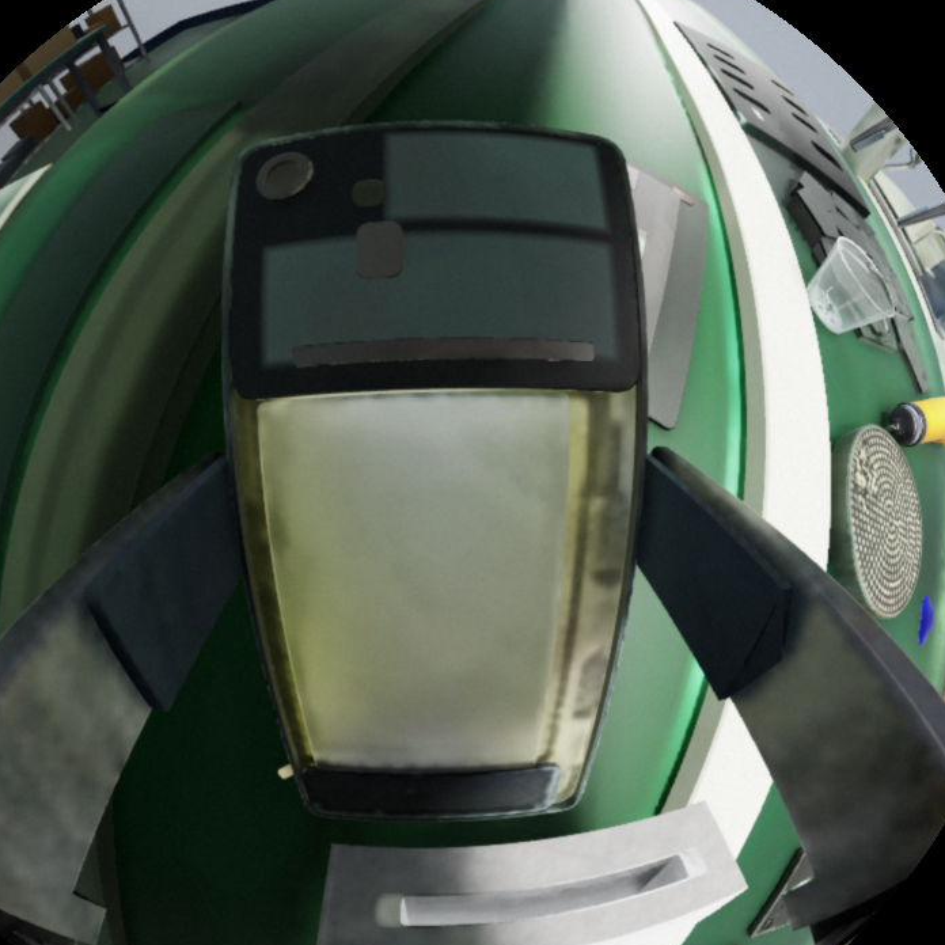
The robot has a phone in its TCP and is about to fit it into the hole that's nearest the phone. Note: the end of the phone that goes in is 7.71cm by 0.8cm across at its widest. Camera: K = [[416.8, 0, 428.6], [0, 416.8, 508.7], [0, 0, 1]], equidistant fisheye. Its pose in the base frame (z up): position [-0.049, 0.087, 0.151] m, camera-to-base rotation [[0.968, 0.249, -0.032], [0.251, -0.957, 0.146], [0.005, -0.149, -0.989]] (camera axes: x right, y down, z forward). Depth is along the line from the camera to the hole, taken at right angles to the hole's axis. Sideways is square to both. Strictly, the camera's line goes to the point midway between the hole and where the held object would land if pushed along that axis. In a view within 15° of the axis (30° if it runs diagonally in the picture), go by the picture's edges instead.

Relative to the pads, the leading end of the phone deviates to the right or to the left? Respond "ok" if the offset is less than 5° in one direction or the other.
ok
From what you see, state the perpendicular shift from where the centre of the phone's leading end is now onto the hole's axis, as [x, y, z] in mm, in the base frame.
[30.2, -6.7, 26.5]
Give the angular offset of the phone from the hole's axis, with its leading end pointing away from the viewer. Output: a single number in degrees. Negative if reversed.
-5
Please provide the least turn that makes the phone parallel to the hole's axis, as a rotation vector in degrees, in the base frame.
[6, 2, -1]
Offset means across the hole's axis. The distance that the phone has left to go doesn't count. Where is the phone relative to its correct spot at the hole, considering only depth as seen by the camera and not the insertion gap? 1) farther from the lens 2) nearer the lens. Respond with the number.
1
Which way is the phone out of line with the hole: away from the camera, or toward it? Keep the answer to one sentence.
It is out of line away from the camera.
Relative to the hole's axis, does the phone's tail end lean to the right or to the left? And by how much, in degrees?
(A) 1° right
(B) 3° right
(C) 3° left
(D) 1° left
C
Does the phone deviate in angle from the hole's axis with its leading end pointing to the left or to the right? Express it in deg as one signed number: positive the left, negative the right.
-3
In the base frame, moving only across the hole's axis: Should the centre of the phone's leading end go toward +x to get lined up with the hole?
Yes
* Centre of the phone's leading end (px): (443, 812)
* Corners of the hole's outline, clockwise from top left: (401, 896), (679, 853), (689, 877), (400, 925)
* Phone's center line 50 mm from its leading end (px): (442, 682)
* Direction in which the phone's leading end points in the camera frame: [0.02, 0.97, 0.24]
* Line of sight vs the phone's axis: 35°
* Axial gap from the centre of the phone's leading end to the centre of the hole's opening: 3.6 mm
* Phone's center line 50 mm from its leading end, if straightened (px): (448, 697)
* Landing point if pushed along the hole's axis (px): (443, 817)
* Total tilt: 6°
